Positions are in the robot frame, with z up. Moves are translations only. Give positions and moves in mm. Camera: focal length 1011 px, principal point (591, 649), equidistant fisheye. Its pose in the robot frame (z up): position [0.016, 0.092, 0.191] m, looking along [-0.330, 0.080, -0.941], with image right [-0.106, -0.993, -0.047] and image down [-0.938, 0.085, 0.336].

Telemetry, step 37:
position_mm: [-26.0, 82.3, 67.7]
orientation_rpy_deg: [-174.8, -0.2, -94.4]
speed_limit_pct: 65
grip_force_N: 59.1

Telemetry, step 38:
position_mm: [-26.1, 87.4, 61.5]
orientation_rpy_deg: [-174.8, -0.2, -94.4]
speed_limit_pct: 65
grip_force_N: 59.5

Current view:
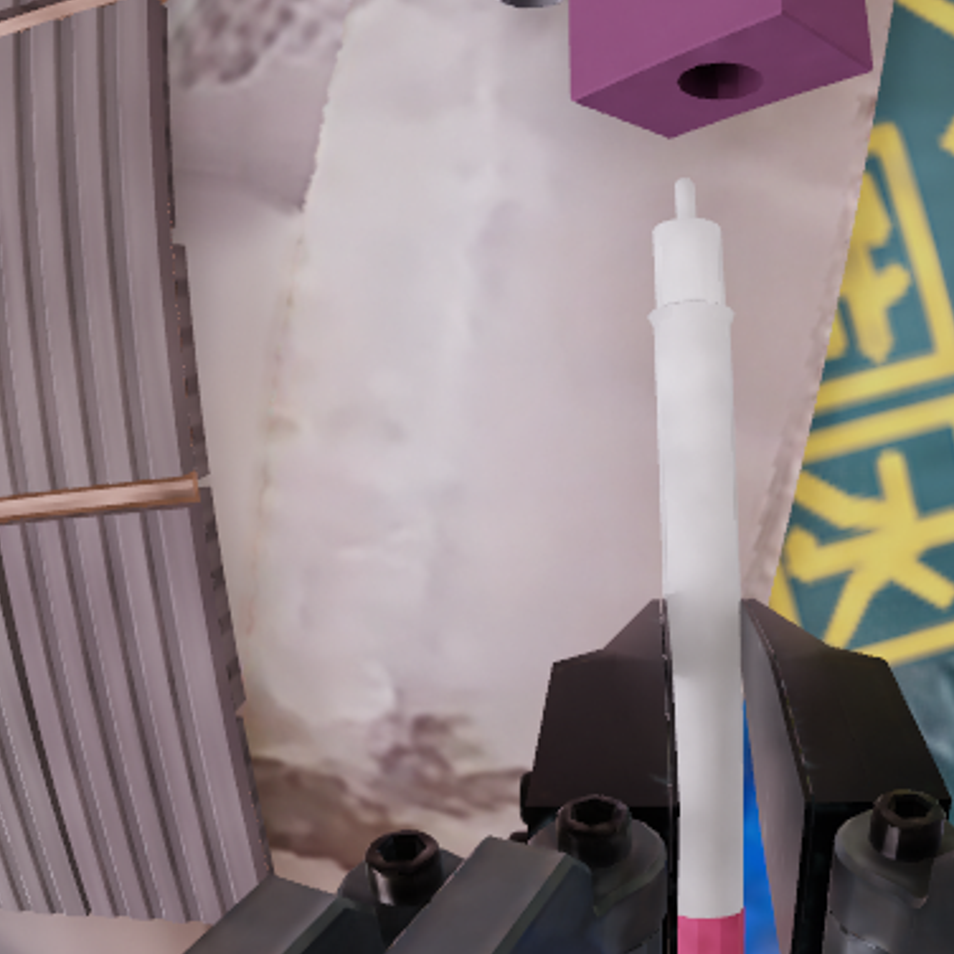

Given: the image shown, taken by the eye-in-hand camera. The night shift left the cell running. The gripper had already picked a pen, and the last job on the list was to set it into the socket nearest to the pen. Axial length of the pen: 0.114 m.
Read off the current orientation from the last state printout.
[-174.8, -0.2, -94.4]

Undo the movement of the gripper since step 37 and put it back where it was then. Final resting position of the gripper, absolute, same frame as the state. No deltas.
[-26.0, 82.3, 67.7]

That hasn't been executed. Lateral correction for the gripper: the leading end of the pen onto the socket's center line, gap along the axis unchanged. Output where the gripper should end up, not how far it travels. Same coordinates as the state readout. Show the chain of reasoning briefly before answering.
Now at [-26.1, 87.4, 61.5]
Move by [-0.1, -5.9, 1.2]
x: -26.1 - 0.1 = -26.2
y: 87.4 - 5.9 = 81.5
z: 61.5 + 1.2 = 62.7
=> [-26.2, 81.5, 62.7]
